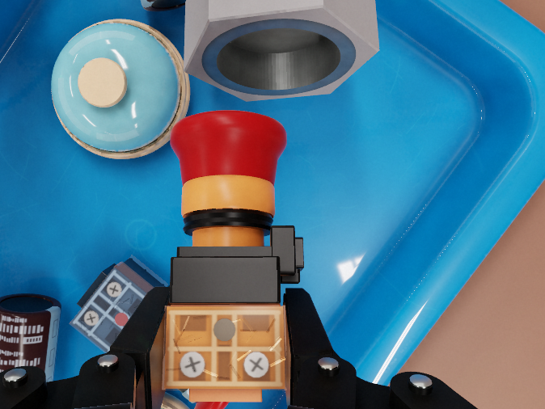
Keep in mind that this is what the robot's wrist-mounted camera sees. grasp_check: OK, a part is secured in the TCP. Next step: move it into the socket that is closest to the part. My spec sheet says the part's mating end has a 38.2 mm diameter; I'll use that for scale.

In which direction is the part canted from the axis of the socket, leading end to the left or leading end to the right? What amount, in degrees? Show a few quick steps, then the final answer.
Leading end at x=228, y=127
50 mm back along its center line: x=228, y=280
If it were straight, that would be at x=228, y=280
The difference has a component of 0.8 px to the left
At about 3.27 px/mm, that's 0.8 / 3.27 = 0.2 mm
Its back end leans asin(0.2 / 50) = 0° that way
Answer: 0 degrees
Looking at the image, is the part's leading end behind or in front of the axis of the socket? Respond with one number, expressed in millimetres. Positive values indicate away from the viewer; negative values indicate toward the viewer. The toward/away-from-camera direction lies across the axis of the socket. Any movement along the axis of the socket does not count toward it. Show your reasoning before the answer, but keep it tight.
Leading end at x=228, y=127, socket at x=278, y=62
Gap along the axis ≈ 25.2 mm
Pushed straight in, it lands at x=228, y=59
Its miss has a component of 4.5 px toward the viewer
Scale that way ≈ 1.44 px/mm
Offset = 4.5 / 1.44 = 3.1 mm
Answer: -3.1
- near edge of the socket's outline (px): x=280, y=28
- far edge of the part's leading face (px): x=231, y=145
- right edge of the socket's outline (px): x=340, y=61
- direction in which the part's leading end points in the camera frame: [0.00, -0.97, 0.25]
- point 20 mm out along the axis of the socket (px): x=279, y=115
